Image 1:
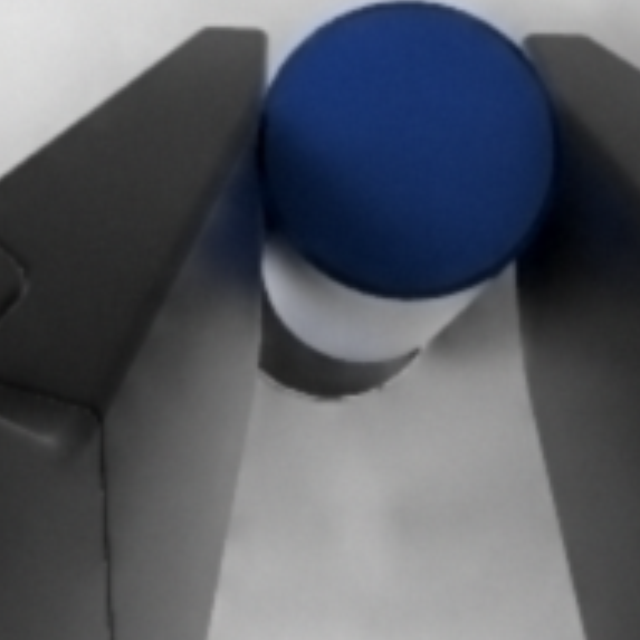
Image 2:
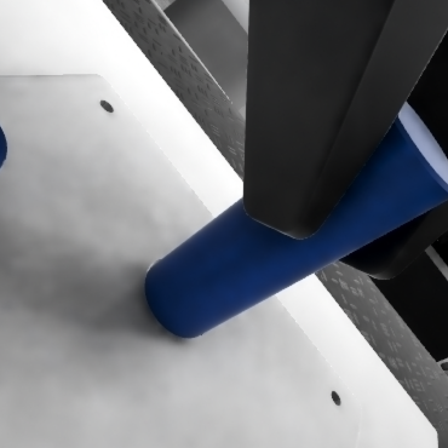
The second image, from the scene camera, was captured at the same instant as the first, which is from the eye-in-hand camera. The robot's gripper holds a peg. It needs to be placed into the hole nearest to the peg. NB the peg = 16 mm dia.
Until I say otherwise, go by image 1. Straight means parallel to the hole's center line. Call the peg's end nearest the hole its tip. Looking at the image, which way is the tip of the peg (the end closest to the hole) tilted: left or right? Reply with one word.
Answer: left
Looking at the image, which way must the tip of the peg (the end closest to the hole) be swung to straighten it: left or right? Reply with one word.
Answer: right
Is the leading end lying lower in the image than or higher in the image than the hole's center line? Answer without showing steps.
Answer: Higher
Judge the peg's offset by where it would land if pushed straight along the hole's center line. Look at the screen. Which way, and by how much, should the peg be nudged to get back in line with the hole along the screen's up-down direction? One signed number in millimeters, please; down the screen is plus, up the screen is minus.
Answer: +2 mm
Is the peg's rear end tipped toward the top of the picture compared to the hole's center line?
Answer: Yes
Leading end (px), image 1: (365, 261)
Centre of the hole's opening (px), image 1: (330, 292)
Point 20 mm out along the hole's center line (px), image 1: (326, 282)
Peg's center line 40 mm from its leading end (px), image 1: (398, 176)
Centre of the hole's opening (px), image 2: (181, 296)
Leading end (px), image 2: (177, 299)
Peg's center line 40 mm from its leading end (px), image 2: (359, 180)
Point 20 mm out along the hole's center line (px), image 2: (255, 243)
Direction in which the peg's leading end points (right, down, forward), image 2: [-0.65, 0.45, 0.61]
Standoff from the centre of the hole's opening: 2 mm
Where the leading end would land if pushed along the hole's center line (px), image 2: (172, 303)
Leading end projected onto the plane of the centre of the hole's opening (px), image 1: (364, 262)
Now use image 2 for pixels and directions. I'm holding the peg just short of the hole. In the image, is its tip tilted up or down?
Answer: Up
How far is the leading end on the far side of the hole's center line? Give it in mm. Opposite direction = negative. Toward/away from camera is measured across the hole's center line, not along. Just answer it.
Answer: -4
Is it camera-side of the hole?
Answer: Yes.
